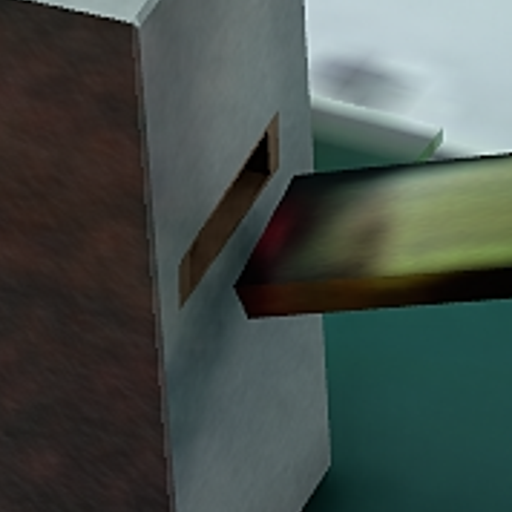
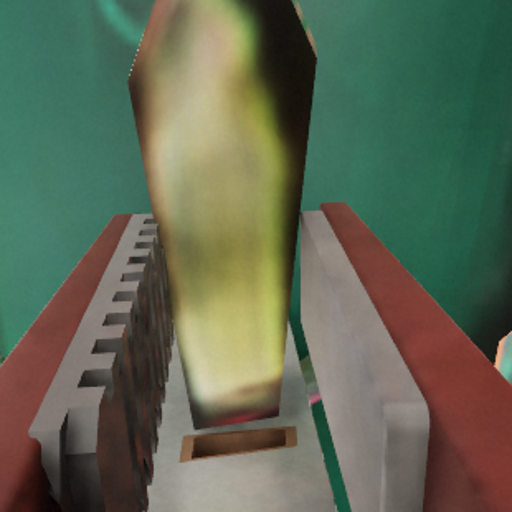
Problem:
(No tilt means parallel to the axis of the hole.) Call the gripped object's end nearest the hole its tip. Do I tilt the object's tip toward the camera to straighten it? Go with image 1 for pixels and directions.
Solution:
Yes.
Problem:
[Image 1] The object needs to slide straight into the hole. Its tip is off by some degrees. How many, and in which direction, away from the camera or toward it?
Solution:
14 degrees, away from the camera.
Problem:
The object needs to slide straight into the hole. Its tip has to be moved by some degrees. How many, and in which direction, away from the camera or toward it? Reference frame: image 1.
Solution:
14 degrees, toward the camera.
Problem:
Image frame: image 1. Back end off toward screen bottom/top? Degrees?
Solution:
Toward screen top, 16°
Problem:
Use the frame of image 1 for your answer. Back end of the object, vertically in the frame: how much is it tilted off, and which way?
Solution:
16°, up
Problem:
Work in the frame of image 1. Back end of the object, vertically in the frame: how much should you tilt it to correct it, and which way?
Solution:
16°, down
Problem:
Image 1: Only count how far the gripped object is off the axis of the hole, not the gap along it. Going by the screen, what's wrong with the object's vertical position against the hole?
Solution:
It's low
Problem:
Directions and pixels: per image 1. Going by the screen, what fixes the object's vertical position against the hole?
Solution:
Bring it higher
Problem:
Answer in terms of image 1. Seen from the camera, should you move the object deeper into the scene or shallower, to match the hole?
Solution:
Shallower
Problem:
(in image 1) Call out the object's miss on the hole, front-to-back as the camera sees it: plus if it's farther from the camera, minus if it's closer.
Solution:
+3 mm
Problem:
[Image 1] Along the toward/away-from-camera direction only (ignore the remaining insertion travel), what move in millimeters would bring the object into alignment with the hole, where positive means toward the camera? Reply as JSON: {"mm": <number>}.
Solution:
{"mm": 3}
